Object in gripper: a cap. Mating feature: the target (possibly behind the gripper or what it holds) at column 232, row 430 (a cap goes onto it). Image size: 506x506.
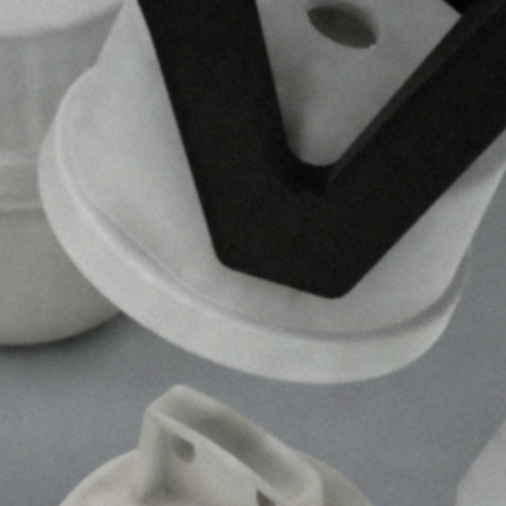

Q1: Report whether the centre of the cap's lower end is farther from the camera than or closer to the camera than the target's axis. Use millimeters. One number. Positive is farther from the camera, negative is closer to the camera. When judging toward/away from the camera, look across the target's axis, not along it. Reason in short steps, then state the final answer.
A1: Lower end at [246, 228], target at [232, 430]
Gap along the axis ≈ 26.8 mm
Pushed straight on, it lands at [242, 395]
Its miss has a component of 34.7 px farther from the camera
Scale that way ≈ 5.89 px/mm
Offset = 34.7 / 5.89 = 5.9 mm
Final answer: 5.9
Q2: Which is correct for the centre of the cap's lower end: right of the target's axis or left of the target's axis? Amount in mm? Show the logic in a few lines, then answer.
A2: Lower end at [246, 228], target at [232, 430]
Gap along the axis ≈ 26.8 mm
Pushed straight on, it lands at [242, 395]
Its miss has a component of 8.6 px right
Scale that way ≈ 8.44 px/mm
Offset = 8.6 / 8.44 = 1.0 mm
Final answer: 1.0 mm right
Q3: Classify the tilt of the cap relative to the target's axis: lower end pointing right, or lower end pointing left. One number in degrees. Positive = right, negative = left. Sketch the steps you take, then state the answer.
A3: Lower end at [246, 228]
30 mm back along its center line: [341, 28]
If it were straight, that would be at [252, 22]
The difference has a component of 89.7 px right
At about 9.18 px/mm, that's 89.7 / 9.18 = 9.8 mm
Its top leans asin(9.8 / 30) = 19° that way, so its lower end points left
Final answer: -19
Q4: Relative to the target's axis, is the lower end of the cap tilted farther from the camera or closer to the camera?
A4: Closer
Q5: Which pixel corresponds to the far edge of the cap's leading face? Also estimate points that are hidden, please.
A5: [247, 92]
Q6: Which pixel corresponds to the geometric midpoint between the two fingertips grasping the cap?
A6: [334, 152]
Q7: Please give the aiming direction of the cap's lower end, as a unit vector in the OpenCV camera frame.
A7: [-0.29, 0.68, 0.67]
